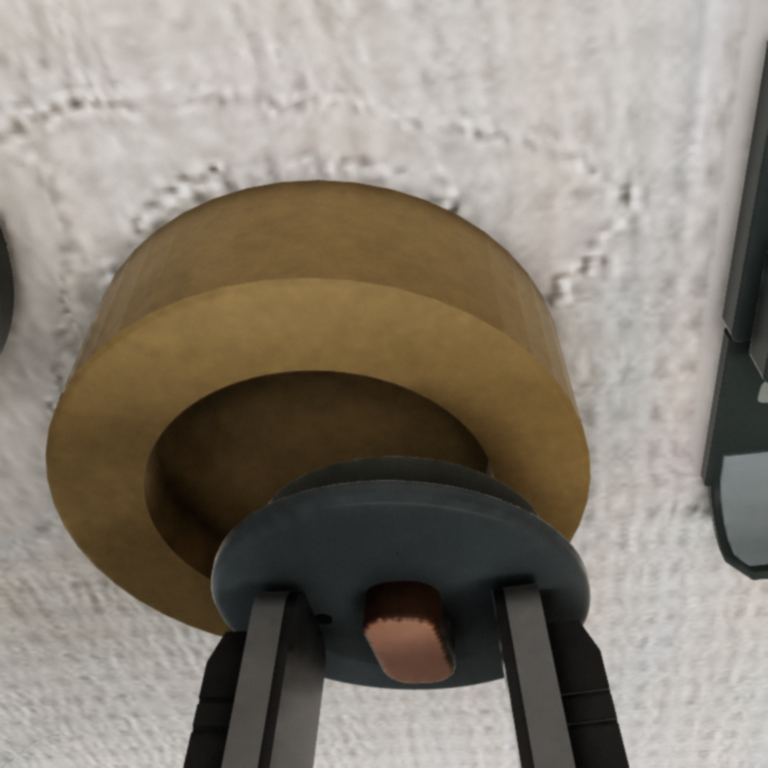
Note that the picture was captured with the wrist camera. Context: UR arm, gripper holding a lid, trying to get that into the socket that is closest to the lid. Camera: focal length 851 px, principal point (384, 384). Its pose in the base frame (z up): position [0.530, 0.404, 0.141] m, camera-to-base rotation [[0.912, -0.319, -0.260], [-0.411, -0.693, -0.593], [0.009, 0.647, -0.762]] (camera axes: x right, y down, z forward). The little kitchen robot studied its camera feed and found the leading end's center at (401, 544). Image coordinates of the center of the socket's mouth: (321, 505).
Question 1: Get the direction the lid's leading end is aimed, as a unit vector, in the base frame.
[0.10, 0.08, -0.99]
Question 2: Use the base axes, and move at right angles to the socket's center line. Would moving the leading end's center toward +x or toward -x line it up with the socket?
-x
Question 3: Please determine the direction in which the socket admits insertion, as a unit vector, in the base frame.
[0.00, 0.00, -1.00]
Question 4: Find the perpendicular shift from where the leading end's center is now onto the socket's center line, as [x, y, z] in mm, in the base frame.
[-16.1, 0.3, 0.0]
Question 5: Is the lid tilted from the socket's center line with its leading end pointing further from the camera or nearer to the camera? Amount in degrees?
7 degrees nearer
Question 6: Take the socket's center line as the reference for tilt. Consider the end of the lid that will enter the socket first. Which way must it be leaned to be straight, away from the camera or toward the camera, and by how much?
Away from the camera, 7°
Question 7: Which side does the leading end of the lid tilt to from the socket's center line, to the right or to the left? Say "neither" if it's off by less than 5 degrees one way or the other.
neither
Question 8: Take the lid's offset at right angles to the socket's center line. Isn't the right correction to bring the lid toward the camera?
No
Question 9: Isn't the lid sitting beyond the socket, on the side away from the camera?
No
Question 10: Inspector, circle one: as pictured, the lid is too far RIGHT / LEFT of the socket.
Right
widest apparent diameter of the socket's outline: 351 px
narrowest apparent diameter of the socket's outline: 236 px
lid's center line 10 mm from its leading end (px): (399, 596)
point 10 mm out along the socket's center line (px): (318, 546)
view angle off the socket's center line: 48 degrees
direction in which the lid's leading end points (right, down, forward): [0.05, -0.73, 0.68]
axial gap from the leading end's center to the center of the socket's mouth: 15 mm
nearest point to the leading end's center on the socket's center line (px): (317, 567)
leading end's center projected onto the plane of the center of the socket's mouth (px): (399, 481)
